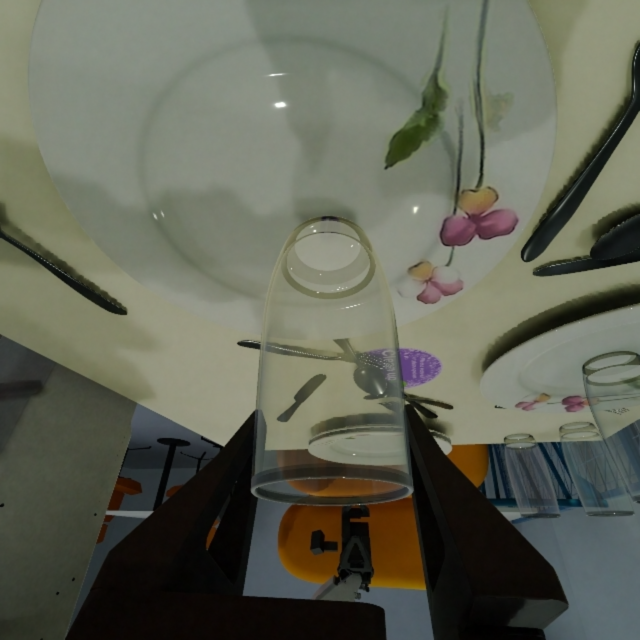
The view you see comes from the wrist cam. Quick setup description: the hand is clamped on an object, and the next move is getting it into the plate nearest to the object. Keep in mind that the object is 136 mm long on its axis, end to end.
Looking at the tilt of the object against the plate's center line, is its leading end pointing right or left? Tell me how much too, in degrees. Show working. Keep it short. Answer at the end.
Leading end at [327, 247]
50 mm back along its center line: [328, 312]
If it were straight, that would be at [326, 315]
The difference has a component of 2.1 px right
At about 1.89 px/mm, that's 2.1 / 1.89 = 1.1 mm
Its back end leans asin(1.1 / 50) = 1° that way, so its leading end points left
So: Left, 1°

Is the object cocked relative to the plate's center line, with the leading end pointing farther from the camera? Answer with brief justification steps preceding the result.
Leading end at [327, 247]
50 mm back along its center line: [328, 312]
If it were straight, that would be at [326, 315]
The difference has a component of 2.5 px closer to the camera
At about 1.07 px/mm, that's 2.5 / 1.07 = 2.3 mm
Its back end leans asin(2.3 / 50) = 3° that way, so its leading end points farther from the camera
So: Yes
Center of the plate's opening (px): [298, 234]
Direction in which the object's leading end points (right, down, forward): [0.00, -0.81, 0.59]
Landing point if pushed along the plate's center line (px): [327, 237]
